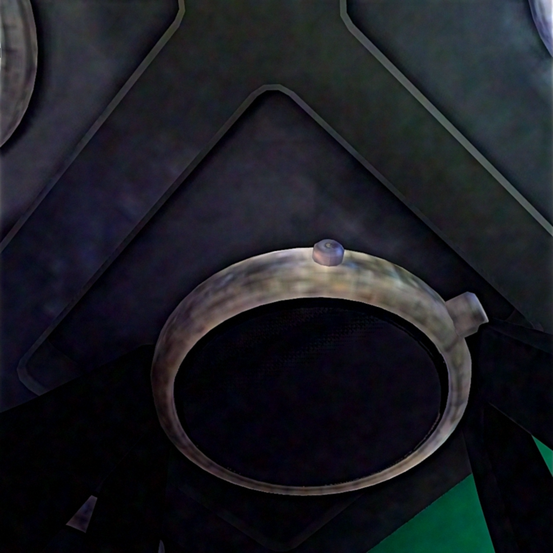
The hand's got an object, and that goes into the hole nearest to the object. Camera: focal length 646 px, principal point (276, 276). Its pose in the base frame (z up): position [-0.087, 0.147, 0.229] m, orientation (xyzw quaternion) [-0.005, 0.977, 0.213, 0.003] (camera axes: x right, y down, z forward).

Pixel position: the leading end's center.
(308, 364)

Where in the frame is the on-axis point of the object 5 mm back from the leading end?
(310, 389)

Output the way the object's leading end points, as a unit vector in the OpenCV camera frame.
[-0.01, -0.60, 0.80]

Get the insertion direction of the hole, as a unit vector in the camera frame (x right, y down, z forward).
[0.01, -0.42, 0.91]

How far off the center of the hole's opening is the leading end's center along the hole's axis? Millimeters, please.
8.6 mm

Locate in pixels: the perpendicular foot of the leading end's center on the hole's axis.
(276, 387)

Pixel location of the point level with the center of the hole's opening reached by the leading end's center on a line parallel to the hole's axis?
(306, 336)

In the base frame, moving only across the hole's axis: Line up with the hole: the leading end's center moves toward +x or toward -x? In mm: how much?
4.7 mm +x

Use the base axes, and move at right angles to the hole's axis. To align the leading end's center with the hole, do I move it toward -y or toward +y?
+y

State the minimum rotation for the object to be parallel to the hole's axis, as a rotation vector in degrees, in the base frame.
[12, 1, 0]

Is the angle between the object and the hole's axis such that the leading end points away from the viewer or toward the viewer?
Toward

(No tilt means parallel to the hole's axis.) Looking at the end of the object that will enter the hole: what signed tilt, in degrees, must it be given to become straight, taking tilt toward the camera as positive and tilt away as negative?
-12°

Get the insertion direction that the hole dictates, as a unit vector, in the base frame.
[0.00, 0.00, -1.00]

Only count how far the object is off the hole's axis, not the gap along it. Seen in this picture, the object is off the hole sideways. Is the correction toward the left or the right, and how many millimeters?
Toward the left, 4.9 mm

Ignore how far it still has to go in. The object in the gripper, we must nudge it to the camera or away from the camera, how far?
Away from the camera, 3.9 mm.

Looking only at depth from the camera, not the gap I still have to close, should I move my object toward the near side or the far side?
Toward the far side.
